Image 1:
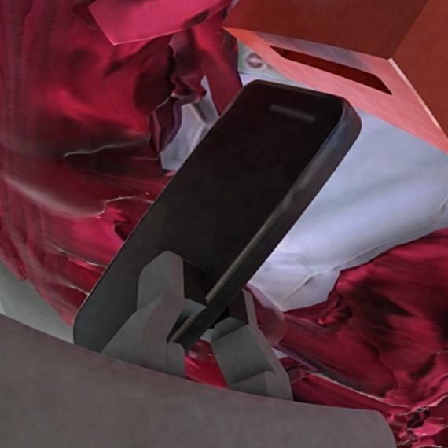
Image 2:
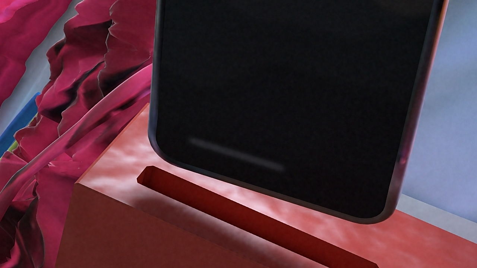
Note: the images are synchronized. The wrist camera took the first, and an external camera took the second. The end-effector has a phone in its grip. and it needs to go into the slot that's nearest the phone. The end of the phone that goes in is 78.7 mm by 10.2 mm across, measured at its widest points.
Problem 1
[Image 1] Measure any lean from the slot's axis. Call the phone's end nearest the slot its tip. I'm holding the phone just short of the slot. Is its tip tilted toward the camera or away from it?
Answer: Away from the camera.
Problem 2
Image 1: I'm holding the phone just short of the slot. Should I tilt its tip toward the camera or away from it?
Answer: Toward the camera.
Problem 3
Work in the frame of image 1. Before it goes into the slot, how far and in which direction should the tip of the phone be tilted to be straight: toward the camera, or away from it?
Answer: 9° toward the camera
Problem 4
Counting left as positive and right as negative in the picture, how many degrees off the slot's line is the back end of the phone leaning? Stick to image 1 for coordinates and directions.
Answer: 2°
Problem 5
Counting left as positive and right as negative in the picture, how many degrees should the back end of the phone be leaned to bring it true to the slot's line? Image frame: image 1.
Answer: -2°
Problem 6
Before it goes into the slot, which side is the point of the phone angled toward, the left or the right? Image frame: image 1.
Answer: It's angled toward the right.
